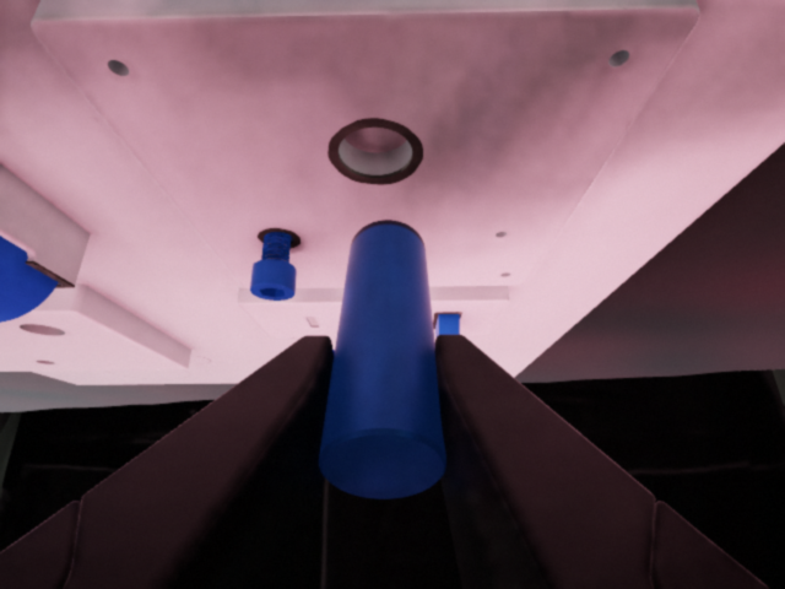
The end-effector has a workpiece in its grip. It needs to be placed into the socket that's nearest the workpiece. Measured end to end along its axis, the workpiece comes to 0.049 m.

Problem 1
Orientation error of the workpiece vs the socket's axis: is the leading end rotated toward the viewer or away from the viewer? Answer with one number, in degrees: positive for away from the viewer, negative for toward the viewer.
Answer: 29

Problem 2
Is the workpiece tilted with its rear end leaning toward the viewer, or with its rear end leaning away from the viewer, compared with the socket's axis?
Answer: toward

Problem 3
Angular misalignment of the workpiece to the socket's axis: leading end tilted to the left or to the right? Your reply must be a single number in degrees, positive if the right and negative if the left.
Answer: 1

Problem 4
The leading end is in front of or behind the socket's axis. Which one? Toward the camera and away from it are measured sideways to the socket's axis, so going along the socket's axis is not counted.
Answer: behind

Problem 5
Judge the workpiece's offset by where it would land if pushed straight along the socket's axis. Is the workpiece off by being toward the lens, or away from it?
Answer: Away from the lens, 1.7 mm.

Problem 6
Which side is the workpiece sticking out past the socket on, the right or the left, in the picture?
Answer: right

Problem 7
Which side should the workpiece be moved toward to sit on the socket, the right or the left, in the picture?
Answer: left

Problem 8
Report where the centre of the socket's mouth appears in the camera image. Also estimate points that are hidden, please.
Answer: (375, 154)

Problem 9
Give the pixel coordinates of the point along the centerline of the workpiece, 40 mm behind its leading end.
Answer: (384, 407)

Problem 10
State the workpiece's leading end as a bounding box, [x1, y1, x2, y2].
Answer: [349, 218, 425, 282]

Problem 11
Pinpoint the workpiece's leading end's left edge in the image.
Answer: (349, 251)

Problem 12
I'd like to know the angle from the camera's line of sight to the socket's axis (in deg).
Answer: 49°

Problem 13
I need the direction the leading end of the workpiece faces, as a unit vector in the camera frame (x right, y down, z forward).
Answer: [0.00, -0.62, 0.78]

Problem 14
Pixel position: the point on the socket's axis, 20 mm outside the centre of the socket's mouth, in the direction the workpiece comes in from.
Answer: (374, 229)

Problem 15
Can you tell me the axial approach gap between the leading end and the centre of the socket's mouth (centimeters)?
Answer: 2.45 cm

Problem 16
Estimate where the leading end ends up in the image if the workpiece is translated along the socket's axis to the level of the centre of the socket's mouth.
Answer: (387, 160)
